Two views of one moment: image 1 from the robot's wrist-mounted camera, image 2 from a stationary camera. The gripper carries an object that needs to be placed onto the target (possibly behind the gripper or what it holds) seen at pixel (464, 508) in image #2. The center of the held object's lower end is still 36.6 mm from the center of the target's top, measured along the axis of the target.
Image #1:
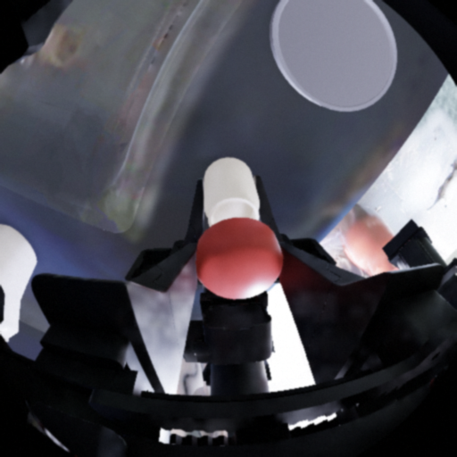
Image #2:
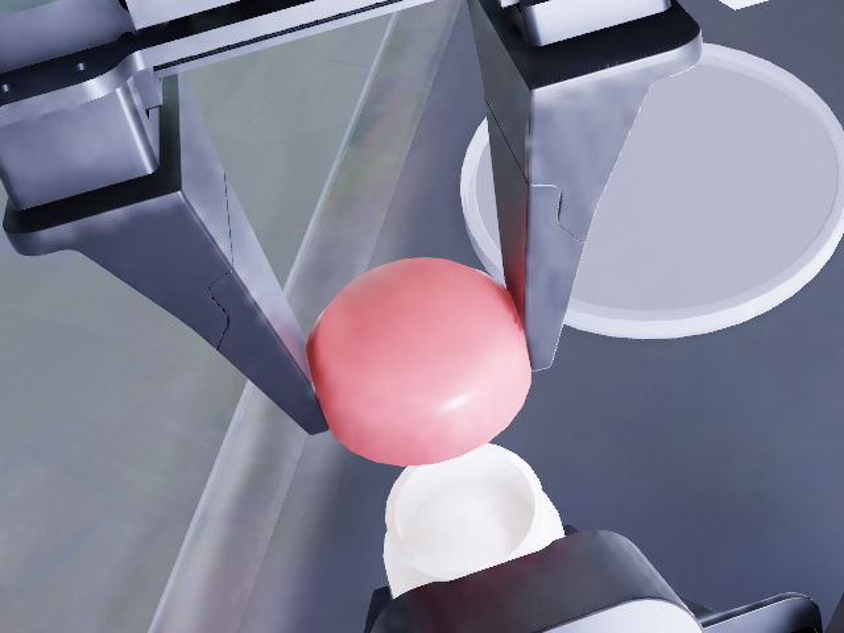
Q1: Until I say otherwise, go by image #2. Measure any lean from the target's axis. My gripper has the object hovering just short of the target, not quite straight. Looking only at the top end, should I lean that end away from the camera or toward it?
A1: Toward the camera.
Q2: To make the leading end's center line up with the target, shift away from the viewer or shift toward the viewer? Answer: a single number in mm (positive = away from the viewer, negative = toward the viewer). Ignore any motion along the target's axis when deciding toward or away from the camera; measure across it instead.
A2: -7.6
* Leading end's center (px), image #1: (237, 252)
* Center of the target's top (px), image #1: (233, 219)
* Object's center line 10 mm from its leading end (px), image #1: (239, 265)
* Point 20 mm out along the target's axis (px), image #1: (236, 240)
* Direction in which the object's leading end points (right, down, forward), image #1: [-0.06, -0.57, 0.82]
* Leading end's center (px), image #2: (424, 380)
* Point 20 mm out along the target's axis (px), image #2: (451, 456)
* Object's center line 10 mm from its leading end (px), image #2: (415, 346)
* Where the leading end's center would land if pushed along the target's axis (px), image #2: (449, 480)
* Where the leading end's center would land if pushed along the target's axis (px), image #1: (232, 210)
